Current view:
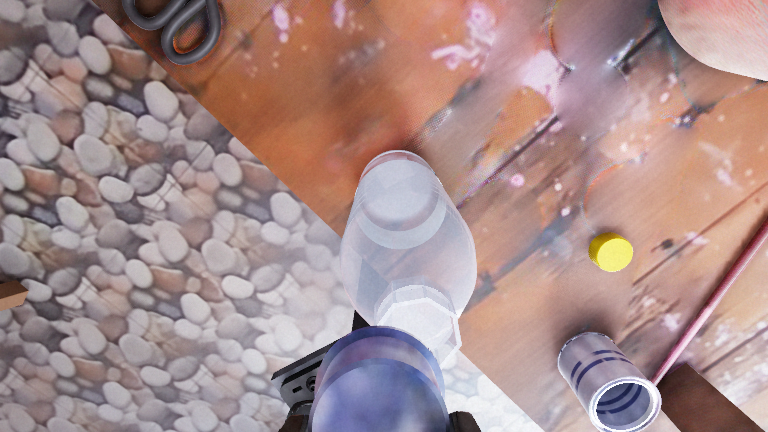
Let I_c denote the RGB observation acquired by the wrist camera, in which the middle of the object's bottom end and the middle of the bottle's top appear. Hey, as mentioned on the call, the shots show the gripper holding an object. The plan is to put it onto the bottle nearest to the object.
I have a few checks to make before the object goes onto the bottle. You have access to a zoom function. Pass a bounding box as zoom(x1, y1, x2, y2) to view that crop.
zoom(260, 132, 560, 432)
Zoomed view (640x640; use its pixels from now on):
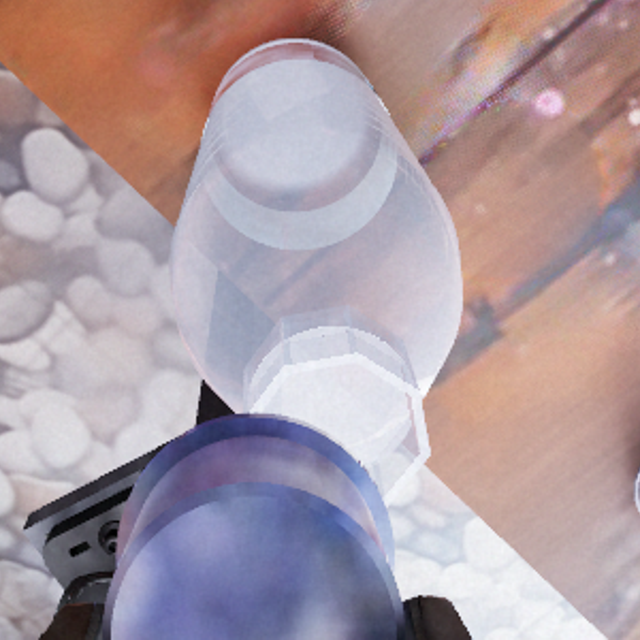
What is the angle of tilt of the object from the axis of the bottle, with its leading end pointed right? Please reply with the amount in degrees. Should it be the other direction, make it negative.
-1
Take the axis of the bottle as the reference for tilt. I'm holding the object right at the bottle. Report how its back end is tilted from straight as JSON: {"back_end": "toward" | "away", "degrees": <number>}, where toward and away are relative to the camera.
{"back_end": "toward", "degrees": 15}
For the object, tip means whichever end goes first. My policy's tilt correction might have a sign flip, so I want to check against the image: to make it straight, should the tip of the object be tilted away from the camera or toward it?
The tip should be tilted toward the camera.
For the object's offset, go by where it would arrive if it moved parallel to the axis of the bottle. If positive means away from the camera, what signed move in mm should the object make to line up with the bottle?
-0.7 mm
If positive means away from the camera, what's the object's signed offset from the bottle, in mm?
+0.7 mm
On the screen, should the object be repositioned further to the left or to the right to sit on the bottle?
It should be repositioned further to the right.
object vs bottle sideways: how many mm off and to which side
11.5 mm, left
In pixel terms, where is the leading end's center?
(255, 548)
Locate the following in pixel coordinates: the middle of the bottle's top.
(337, 438)
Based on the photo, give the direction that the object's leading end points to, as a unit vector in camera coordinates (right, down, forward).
[0.00, -0.02, 1.00]
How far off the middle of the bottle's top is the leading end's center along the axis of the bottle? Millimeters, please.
21.6 mm
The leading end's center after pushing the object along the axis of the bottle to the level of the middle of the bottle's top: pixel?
(257, 446)
